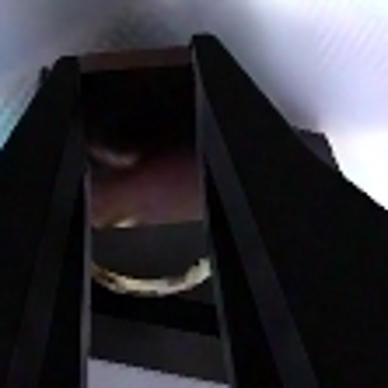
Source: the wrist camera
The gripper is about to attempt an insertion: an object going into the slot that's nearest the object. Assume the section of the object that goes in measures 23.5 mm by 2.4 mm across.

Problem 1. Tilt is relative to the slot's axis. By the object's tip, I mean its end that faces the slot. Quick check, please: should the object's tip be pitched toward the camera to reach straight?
Yes
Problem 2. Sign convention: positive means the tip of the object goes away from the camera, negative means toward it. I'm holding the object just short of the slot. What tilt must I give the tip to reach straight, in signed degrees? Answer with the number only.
-15
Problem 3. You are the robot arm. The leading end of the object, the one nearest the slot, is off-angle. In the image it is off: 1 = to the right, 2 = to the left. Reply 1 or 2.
1
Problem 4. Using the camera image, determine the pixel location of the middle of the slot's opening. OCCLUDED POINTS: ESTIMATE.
[148, 306]
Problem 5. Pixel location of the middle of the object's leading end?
[154, 293]
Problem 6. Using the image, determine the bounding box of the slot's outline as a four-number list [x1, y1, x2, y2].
[64, 277, 230, 337]
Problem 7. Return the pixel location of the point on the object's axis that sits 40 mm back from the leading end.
[138, 98]
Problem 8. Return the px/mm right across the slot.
6.6
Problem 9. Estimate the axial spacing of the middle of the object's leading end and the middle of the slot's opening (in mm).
3 mm
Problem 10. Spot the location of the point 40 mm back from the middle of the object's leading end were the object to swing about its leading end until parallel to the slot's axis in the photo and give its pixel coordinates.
[239, 80]
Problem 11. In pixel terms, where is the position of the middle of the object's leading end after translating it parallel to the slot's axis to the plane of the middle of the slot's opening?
[148, 307]
